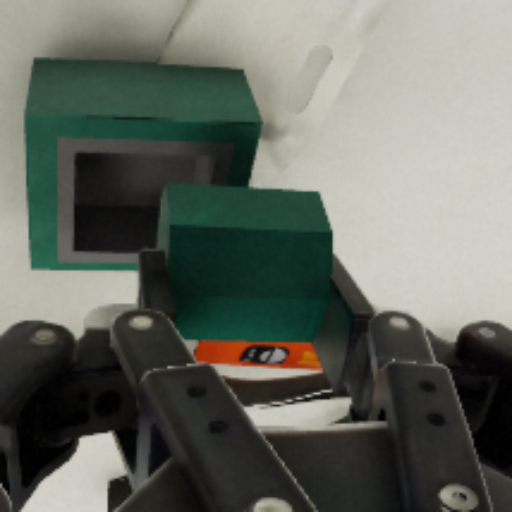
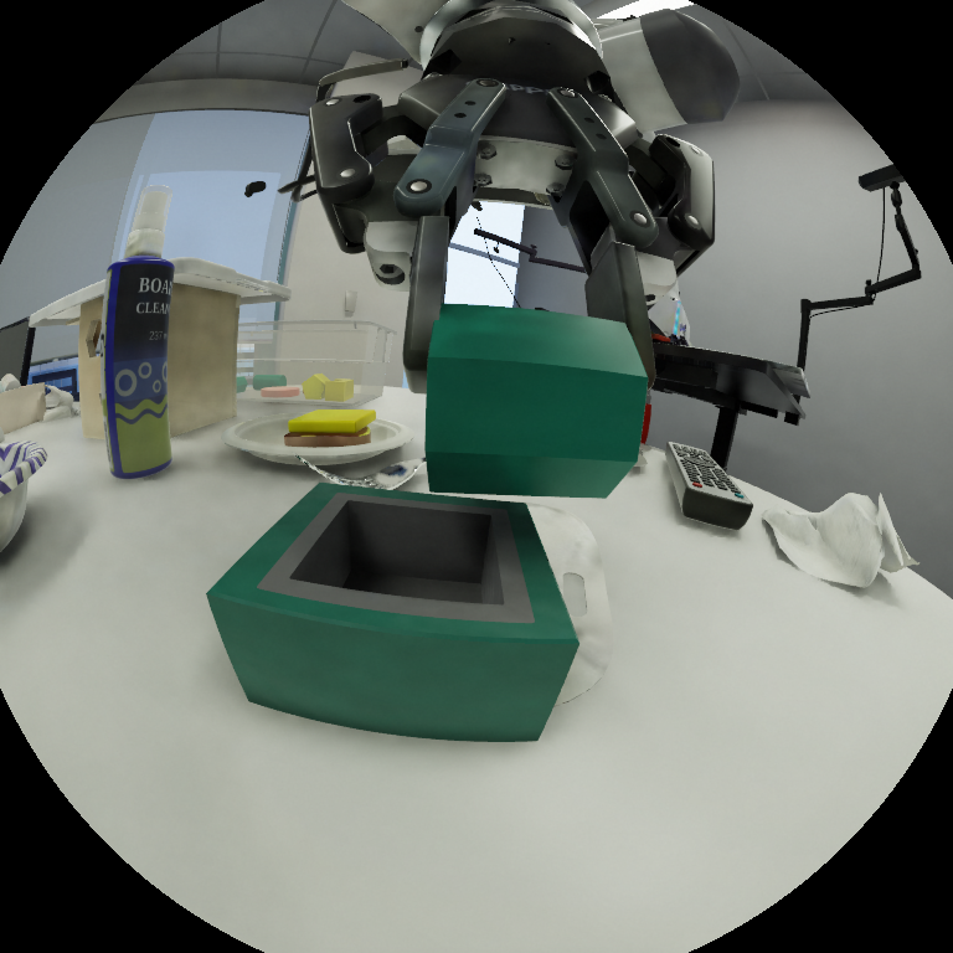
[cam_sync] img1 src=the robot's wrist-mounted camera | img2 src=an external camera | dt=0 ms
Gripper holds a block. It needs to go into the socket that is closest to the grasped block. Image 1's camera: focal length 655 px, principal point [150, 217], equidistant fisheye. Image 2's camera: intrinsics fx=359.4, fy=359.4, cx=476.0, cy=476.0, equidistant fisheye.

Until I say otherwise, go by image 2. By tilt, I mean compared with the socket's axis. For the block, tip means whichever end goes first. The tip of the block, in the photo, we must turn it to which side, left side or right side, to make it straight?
left
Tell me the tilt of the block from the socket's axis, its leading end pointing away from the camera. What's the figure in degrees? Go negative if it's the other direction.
-1
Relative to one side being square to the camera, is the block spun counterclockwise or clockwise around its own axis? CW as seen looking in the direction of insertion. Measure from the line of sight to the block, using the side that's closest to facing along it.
Counterclockwise
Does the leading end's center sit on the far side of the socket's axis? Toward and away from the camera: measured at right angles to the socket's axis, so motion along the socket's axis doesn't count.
Yes
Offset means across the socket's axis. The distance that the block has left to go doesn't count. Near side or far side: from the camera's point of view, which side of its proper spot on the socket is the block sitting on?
Far side
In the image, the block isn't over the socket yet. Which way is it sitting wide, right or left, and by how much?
Right, 23.7 mm
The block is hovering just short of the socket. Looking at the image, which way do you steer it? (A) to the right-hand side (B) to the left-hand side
B
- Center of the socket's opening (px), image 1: [140, 206]
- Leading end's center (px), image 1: [229, 217]
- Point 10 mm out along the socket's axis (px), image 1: [142, 228]
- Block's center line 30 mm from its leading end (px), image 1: [241, 293]
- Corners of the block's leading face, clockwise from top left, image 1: [162, 186], [303, 194], [289, 244], [156, 238]
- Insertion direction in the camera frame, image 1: [-0.07, -0.67, 0.74]
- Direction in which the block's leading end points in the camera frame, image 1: [-0.02, -0.64, 0.77]
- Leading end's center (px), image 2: [516, 484]
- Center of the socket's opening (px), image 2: [407, 542]
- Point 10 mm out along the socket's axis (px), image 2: [409, 501]
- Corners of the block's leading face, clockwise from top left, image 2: [434, 469], [583, 476], [609, 500], [428, 494]
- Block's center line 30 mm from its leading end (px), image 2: [526, 355]
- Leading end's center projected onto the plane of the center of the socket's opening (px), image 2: [508, 534]
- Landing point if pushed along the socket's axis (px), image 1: [221, 187]
